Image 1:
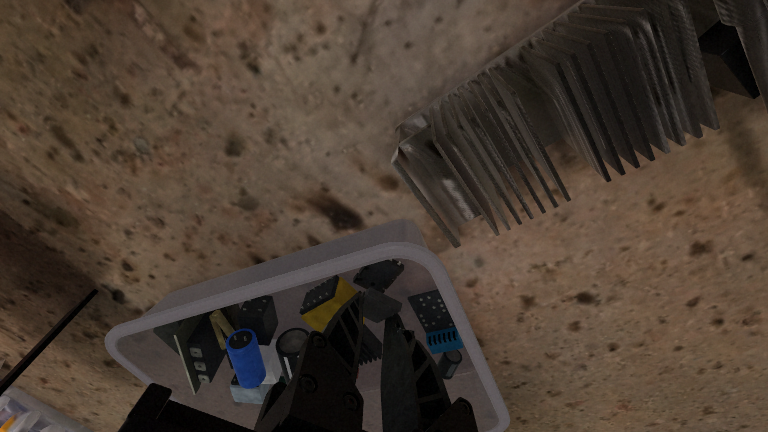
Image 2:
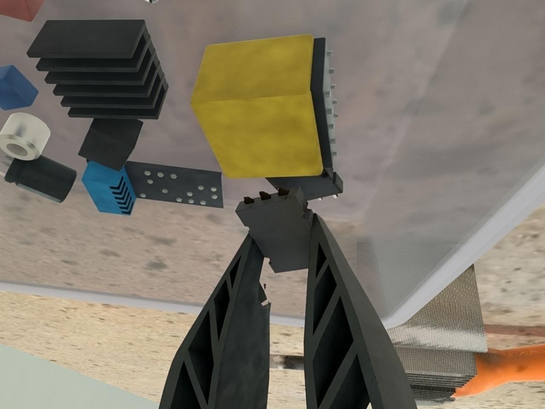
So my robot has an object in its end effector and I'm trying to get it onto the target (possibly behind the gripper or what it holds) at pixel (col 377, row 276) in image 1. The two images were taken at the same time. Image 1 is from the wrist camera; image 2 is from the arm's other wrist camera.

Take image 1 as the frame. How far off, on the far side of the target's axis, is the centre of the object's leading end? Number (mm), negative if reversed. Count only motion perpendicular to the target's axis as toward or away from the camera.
1.6
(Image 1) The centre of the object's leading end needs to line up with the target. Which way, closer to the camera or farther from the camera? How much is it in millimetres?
Closer, 1.6 mm
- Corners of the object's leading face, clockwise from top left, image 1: (350, 301), (370, 286), (402, 302), (379, 315)
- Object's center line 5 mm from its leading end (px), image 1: (372, 310)
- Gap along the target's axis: 18.2 mm
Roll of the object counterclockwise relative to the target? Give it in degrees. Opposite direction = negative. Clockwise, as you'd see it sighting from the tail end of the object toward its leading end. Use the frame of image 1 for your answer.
0.0
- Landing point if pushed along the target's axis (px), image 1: (378, 278)
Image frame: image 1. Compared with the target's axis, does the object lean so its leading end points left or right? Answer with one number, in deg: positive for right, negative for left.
8.9
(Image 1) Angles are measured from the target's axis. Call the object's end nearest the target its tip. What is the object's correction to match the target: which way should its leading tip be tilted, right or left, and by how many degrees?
Left, 8.9 degrees
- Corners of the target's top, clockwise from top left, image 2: (249, 163), (307, 146), (343, 193), (290, 205)
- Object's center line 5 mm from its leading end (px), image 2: (284, 239)
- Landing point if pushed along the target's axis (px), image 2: (293, 177)
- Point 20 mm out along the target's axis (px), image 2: (293, 234)
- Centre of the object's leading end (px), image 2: (288, 227)
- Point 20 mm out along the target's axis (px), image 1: (374, 302)
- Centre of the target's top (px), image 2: (298, 178)
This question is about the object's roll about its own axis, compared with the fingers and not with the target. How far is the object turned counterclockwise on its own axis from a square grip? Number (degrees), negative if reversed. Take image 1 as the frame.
0.3
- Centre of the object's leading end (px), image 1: (375, 302)
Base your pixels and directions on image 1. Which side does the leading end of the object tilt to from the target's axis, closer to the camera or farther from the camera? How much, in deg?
Closer, 18.4 degrees
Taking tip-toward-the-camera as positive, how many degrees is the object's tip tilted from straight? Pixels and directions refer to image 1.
18.4 degrees
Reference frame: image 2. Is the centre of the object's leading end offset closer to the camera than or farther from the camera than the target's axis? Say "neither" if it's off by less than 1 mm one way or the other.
neither
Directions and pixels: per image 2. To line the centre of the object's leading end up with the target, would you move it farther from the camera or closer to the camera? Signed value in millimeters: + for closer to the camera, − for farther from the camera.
-0.6
